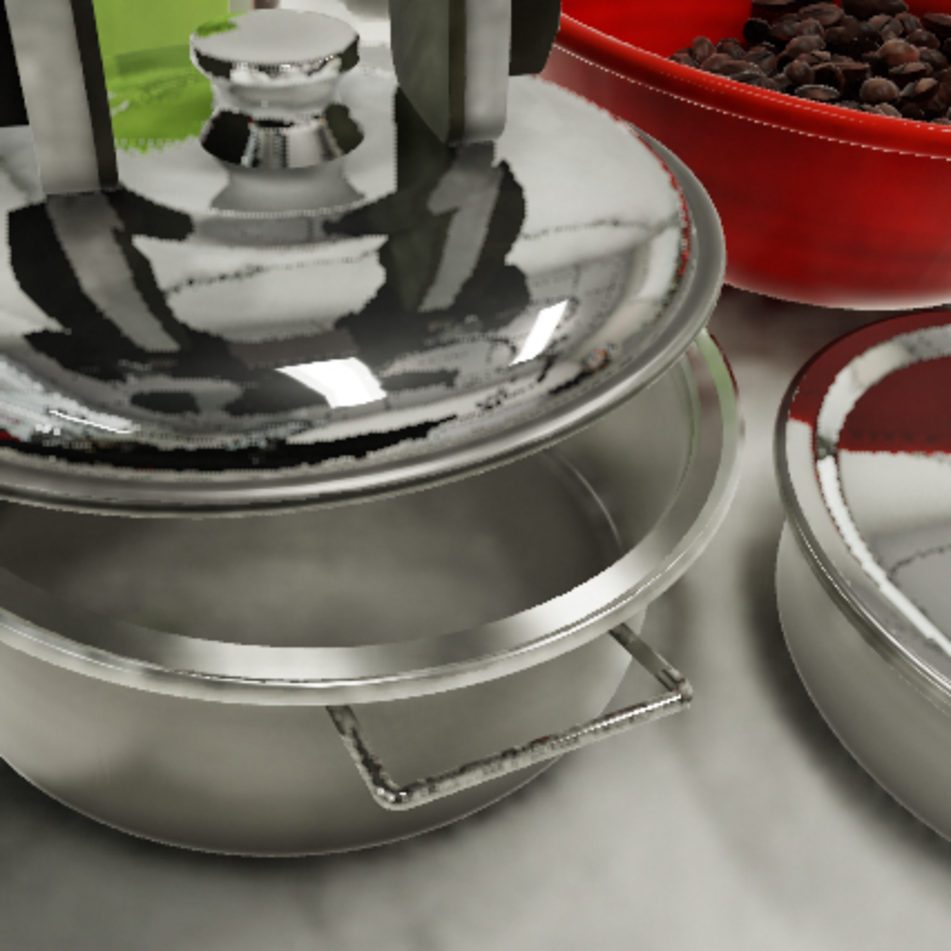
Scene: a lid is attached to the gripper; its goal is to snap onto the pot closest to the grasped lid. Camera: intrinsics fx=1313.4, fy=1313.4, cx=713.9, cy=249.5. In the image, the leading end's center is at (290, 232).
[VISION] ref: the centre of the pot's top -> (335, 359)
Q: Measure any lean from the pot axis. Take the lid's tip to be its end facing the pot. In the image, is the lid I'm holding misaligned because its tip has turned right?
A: Yes
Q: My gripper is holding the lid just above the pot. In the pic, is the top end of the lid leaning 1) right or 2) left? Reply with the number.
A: 2
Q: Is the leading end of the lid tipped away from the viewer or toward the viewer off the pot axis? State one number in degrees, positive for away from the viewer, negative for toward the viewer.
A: -1.8
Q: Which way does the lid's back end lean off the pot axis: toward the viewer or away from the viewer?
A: Away
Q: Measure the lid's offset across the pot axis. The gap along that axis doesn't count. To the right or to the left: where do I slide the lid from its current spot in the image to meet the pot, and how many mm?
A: To the right, 6 mm
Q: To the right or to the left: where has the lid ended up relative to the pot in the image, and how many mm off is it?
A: To the left, 6 mm
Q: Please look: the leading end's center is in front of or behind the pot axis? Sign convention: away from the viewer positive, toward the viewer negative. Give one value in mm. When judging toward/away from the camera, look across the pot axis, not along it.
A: -5
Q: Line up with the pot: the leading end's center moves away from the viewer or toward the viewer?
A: Away
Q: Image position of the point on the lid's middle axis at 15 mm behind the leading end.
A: (281, 105)
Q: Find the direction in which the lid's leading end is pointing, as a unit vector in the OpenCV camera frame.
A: [-0.10, 0.87, 0.49]
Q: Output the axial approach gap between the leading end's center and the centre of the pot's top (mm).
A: 20
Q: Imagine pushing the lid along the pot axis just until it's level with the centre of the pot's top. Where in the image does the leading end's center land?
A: (282, 382)
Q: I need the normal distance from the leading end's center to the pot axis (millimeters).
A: 8
